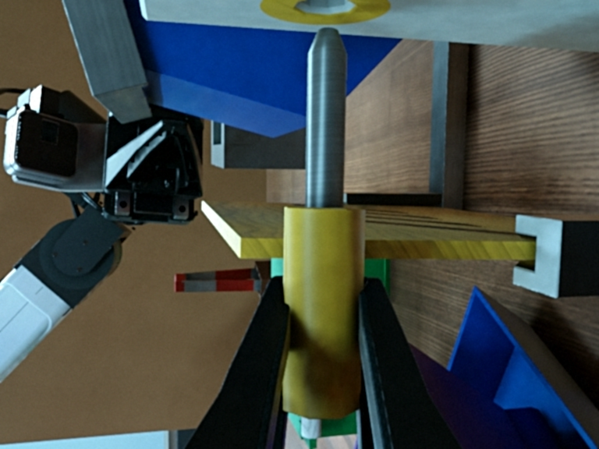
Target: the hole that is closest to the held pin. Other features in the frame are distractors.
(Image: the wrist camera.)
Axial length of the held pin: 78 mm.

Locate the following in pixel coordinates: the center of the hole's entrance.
[324, 8]
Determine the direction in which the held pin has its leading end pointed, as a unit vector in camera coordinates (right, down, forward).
[0.02, -1.00, -0.06]
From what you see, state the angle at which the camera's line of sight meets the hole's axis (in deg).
74
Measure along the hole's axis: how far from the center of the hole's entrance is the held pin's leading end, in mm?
3.7 mm
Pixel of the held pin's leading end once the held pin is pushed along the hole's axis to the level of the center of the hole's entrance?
[328, 10]
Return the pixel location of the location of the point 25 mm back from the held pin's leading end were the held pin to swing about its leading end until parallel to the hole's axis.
[326, 153]
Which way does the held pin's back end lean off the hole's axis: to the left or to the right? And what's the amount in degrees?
0 degrees
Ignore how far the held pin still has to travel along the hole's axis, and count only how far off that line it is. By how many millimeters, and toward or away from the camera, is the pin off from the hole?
2.0 mm away from the camera.
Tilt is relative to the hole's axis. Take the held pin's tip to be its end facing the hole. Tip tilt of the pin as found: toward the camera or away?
As found, the tip is tilted 2° away from the camera.
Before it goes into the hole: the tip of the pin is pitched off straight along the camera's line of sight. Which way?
Away from the lens
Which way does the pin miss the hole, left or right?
right
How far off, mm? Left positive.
-0.7 mm
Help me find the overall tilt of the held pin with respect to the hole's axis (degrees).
2
